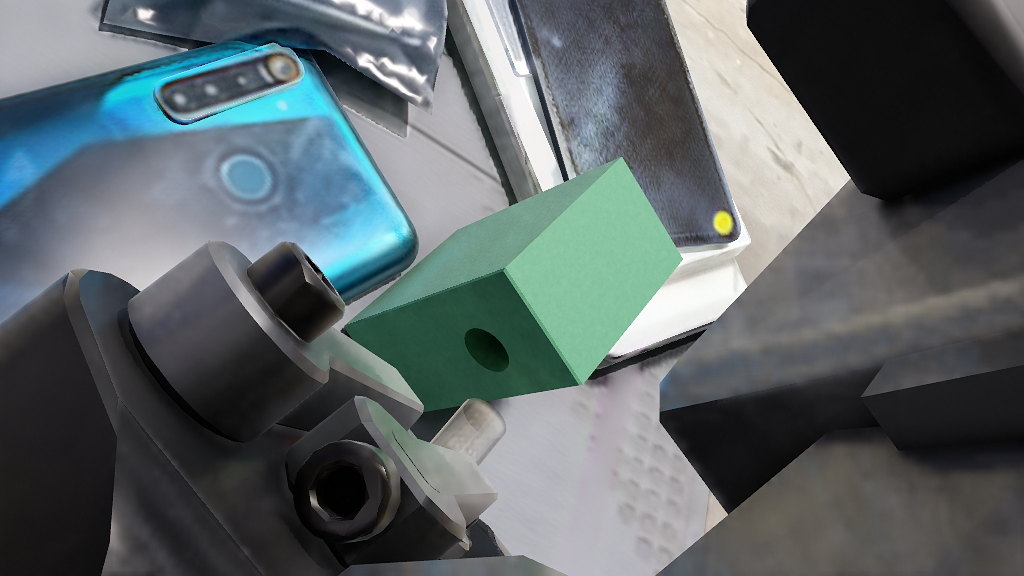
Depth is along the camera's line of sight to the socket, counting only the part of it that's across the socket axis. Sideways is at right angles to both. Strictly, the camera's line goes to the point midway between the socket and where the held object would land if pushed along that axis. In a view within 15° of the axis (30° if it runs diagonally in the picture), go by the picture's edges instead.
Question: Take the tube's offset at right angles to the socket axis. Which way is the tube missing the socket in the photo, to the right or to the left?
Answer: It's missing it to the right.

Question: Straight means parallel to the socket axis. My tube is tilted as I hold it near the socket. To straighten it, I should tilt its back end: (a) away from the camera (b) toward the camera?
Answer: a

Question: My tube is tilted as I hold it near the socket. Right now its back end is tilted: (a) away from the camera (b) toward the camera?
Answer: b

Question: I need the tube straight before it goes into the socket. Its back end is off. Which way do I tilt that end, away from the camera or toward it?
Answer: Away from the camera.
